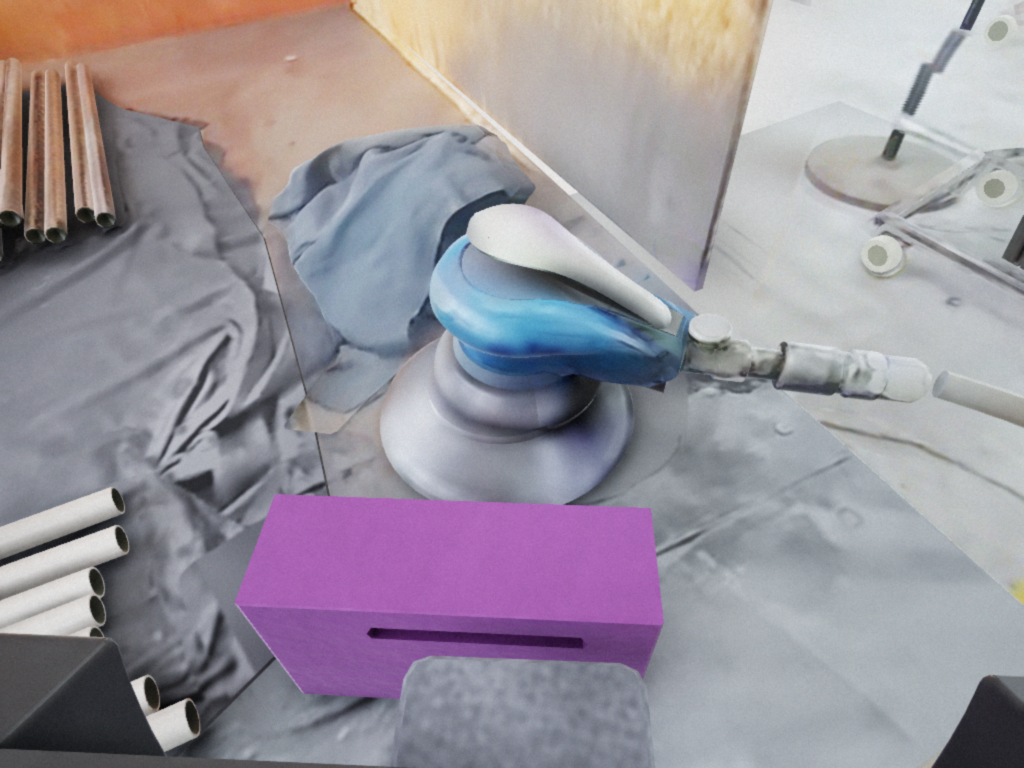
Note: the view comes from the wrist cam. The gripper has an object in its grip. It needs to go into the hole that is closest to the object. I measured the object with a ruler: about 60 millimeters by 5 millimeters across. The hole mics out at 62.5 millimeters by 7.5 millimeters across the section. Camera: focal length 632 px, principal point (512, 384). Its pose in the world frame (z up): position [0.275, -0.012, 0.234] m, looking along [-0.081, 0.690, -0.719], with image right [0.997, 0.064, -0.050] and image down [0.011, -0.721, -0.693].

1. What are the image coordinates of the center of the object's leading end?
(525, 659)
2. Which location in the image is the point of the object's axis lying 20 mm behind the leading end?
(522, 747)
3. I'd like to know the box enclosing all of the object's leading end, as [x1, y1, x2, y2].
[417, 652, 634, 666]
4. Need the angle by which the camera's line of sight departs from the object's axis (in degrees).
68.2°
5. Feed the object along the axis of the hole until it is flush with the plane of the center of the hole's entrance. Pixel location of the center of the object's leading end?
(526, 619)
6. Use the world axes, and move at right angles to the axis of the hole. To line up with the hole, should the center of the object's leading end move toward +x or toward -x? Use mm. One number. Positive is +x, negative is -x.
-14.7
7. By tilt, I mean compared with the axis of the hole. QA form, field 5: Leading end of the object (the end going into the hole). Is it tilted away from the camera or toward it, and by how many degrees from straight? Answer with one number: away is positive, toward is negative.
1.5°
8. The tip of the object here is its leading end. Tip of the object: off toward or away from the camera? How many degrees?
Away, 1.5°
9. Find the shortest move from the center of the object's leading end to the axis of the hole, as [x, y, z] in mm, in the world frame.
[-14.7, -0.1, -13.3]
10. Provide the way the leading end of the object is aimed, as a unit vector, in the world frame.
[-0.02, 1.00, -0.03]
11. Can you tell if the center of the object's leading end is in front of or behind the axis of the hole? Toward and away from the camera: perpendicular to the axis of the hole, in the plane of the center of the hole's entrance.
in front
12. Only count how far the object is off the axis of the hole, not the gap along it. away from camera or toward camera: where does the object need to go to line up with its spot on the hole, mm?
away from camera, 14.6 mm
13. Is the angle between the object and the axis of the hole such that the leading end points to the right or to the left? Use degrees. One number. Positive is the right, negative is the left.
-0.6
